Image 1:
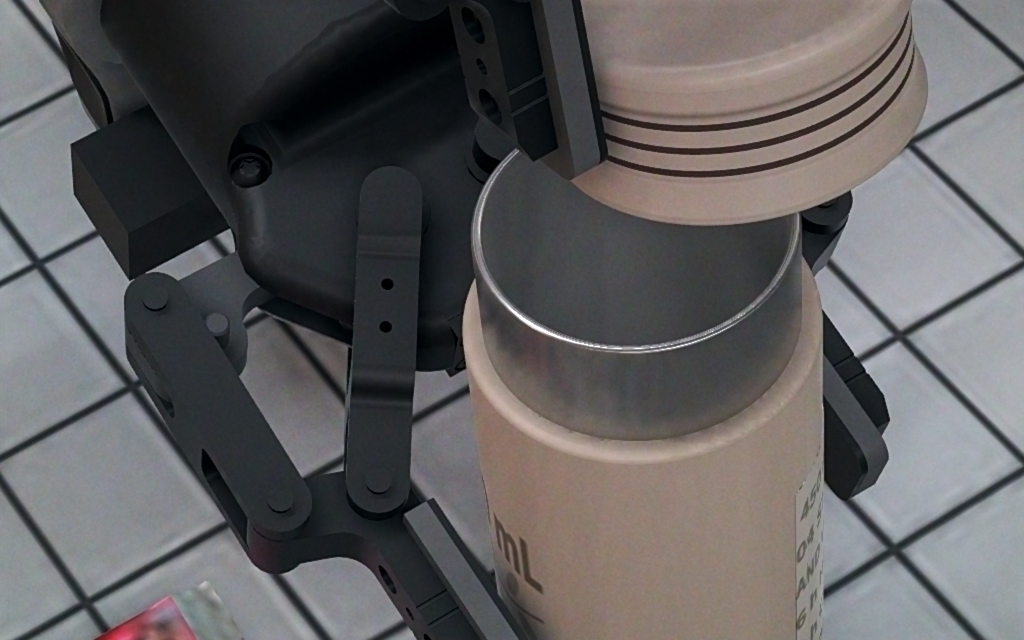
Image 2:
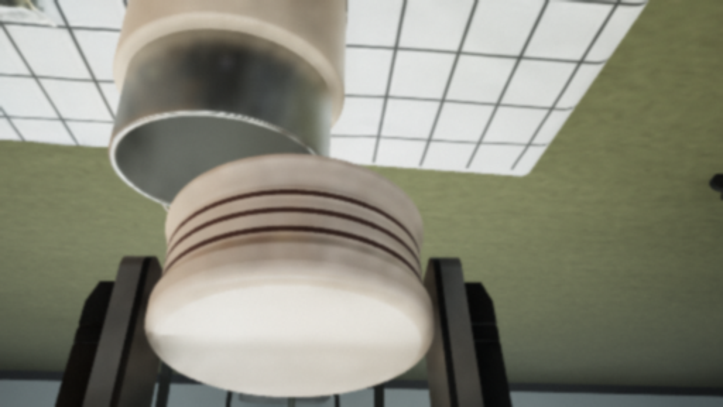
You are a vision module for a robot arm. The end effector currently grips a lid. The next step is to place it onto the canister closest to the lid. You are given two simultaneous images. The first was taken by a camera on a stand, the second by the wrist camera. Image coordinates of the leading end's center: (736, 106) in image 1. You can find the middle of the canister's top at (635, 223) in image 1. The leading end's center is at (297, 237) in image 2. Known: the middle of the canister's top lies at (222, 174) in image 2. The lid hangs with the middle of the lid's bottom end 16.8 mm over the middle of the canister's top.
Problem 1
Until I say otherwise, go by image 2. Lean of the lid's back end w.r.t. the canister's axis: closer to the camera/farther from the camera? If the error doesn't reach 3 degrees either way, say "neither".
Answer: closer
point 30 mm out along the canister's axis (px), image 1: (627, 103)
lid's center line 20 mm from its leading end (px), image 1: (721, 9)
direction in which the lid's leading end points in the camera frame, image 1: [0.17, 0.76, 0.63]
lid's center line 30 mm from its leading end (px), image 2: (292, 347)
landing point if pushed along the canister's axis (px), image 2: (300, 180)
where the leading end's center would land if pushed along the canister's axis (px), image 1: (738, 173)
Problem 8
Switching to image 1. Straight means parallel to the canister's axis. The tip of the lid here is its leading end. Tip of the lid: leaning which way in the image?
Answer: Right
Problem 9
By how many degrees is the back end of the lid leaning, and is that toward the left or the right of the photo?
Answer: 5°, toward the left.
